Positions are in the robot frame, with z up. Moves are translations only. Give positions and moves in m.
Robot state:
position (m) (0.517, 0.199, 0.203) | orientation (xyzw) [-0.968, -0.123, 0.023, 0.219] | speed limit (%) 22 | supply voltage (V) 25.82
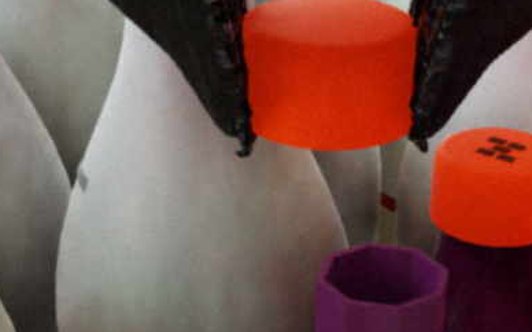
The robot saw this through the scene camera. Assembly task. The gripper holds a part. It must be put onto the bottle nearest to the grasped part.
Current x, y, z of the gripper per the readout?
(0.517, 0.199, 0.203)

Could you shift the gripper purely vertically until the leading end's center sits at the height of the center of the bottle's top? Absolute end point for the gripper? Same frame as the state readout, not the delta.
(0.517, 0.199, 0.173)
